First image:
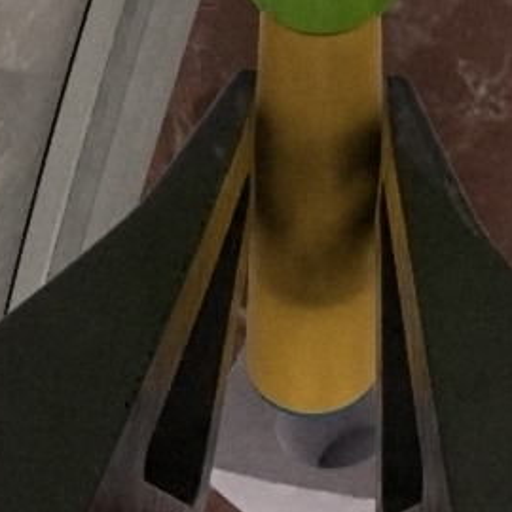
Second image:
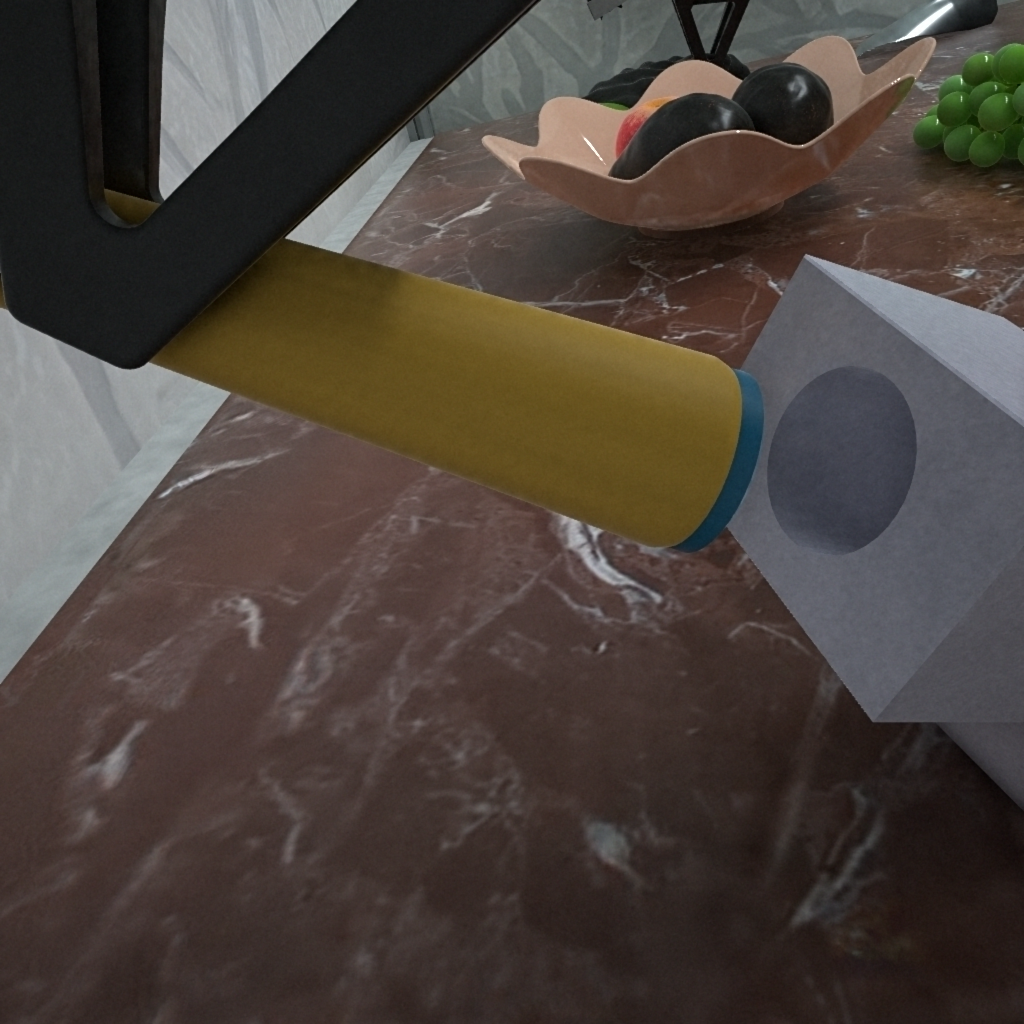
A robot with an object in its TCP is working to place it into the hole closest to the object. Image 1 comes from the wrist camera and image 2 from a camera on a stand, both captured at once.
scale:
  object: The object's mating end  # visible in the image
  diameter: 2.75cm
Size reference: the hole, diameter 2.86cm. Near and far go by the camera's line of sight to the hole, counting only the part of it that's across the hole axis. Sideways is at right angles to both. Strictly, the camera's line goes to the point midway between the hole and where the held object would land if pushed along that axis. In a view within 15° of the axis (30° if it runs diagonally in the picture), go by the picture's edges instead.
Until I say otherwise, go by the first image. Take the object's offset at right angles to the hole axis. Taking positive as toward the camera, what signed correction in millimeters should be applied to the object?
+3.1 mm
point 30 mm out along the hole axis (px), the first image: [302, 363]
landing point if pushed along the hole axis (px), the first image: [335, 406]
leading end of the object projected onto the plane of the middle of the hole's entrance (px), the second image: [827, 482]
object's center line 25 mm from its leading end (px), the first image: [313, 319]
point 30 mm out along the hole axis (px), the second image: [673, 431]
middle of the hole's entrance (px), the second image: [834, 461]
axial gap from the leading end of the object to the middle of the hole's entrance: 21.5 mm
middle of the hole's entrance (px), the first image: [335, 417]
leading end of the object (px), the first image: [312, 368]

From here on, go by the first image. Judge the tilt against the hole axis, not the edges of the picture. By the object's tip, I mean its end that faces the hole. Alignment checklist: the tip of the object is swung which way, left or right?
left

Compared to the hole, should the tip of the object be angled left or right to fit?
Right.

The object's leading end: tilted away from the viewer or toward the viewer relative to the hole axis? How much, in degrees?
10.4° away

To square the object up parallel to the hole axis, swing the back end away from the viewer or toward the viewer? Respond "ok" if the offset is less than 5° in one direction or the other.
away
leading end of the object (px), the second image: [715, 463]

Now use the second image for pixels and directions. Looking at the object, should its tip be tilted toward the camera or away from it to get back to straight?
away

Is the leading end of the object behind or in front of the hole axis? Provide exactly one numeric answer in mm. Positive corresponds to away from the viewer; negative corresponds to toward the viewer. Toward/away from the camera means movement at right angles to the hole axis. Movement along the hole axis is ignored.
0.6

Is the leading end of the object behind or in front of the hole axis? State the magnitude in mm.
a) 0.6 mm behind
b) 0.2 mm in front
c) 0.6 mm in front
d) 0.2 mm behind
a
